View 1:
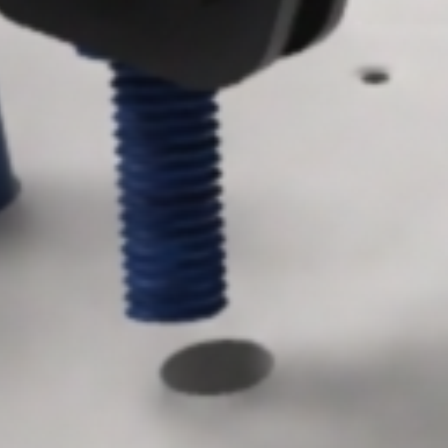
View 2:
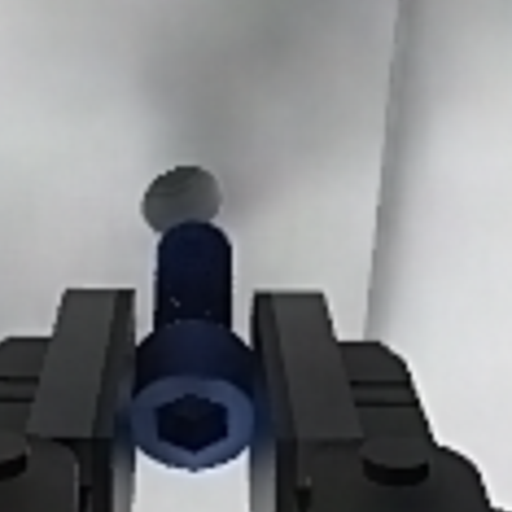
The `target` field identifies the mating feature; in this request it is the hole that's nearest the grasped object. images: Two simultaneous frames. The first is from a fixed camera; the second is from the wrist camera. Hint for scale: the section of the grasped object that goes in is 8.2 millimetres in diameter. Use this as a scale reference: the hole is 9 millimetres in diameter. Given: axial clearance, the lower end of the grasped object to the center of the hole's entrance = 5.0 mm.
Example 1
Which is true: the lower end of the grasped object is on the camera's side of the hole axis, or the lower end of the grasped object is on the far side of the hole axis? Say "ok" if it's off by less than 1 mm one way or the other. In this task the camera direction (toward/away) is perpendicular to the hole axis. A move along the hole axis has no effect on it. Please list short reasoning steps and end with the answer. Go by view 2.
View 2: leading end at [193, 248], hole at [182, 202]
View 1: leading end at [176, 311], hole at [217, 365]
Let g be the gap along the axis, d the offset away from view 2's camera, and s the offset to the right in view 2
s ≈ -0.6 mm
In view 2 it looks 5.2 mm out along the axis: 0.61 g + 0.79 d = 5.2
In view 1 it looks 4.8 mm out along the axis: 0.88 g + 0.02 d - 0.48 s = 4.8
Solving: g = 5.1 mm, d = 2.7 mm
Final answer: far side

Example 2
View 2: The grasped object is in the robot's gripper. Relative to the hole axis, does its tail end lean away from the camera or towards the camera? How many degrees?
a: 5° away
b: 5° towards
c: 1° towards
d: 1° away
b

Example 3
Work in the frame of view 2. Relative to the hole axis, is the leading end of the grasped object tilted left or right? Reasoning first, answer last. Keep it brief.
Leading end at [193, 248]
20 mm back along its center line: [192, 367]
If it were straight, that would be at [237, 367]
The difference has a component of 41.7 px left
At about 9.99 px/mm, that's 41.7 / 9.99 = 4.2 mm
Its tail end leans asin(4.2 / 20) = 12° that way, so its leading end points right
Final answer: right

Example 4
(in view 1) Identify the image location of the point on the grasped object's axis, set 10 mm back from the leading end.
[170, 187]

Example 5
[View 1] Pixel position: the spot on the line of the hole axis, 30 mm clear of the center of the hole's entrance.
[166, 5]

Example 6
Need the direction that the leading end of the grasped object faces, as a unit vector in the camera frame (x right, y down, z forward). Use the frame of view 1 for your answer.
[-0.02, 0.94, 0.33]

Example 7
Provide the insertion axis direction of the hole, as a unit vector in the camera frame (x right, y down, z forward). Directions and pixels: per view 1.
[0.01, 0.85, 0.53]

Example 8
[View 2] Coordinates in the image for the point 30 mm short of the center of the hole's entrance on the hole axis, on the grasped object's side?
[248, 379]

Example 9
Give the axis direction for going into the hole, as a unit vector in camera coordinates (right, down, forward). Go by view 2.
[-0.22, -0.60, 0.77]

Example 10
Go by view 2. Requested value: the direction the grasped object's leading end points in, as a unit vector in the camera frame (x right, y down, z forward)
[0.00, -0.60, 0.80]

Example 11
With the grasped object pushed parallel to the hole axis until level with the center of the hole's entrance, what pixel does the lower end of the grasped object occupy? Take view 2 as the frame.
[183, 221]

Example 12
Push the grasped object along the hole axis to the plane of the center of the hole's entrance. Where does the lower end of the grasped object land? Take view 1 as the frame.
[185, 365]
